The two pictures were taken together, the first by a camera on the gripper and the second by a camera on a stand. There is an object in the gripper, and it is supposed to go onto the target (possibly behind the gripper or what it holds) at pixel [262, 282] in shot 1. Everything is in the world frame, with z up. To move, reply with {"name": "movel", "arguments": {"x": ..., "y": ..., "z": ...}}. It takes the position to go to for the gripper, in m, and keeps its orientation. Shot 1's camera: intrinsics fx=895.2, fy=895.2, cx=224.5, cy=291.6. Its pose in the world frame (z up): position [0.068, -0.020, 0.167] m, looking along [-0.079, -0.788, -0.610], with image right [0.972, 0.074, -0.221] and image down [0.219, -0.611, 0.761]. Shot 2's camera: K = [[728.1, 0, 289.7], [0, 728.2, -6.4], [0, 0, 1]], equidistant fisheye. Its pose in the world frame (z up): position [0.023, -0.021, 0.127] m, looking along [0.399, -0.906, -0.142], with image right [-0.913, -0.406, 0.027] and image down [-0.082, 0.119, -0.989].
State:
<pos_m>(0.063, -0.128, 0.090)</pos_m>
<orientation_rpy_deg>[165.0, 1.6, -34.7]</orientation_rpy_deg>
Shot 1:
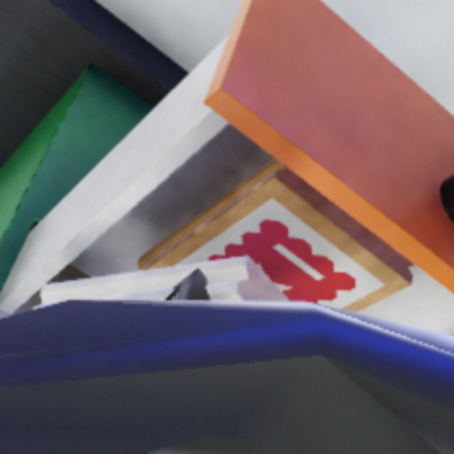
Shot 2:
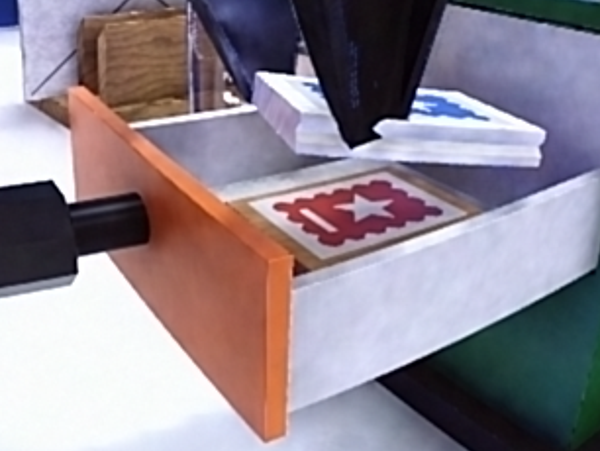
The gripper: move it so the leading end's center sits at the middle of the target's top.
{"name": "movel", "arguments": {"x": 0.070, "y": -0.138, "z": 0.071}}

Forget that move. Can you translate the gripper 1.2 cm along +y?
{"name": "movel", "arguments": {"x": 0.063, "y": -0.116, "z": 0.090}}
